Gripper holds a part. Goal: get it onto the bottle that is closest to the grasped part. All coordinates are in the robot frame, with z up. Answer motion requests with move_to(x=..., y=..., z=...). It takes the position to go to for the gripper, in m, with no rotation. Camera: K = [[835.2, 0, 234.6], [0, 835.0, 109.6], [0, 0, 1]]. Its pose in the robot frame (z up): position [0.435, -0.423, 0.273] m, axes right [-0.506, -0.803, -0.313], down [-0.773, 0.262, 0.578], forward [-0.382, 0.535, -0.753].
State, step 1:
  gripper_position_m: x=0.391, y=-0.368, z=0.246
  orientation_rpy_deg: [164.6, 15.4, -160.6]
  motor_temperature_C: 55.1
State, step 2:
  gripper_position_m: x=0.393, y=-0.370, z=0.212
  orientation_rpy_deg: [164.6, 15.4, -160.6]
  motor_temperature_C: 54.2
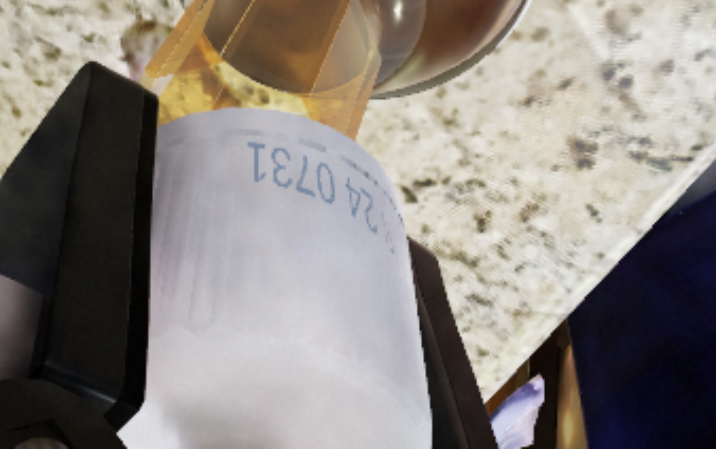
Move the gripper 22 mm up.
move_to(x=0.393, y=-0.370, z=0.234)
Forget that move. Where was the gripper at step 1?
x=0.391, y=-0.368, z=0.246
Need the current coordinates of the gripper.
x=0.393, y=-0.370, z=0.212
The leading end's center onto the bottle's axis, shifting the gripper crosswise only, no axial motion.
move_to(x=0.396, y=-0.366, z=0.212)
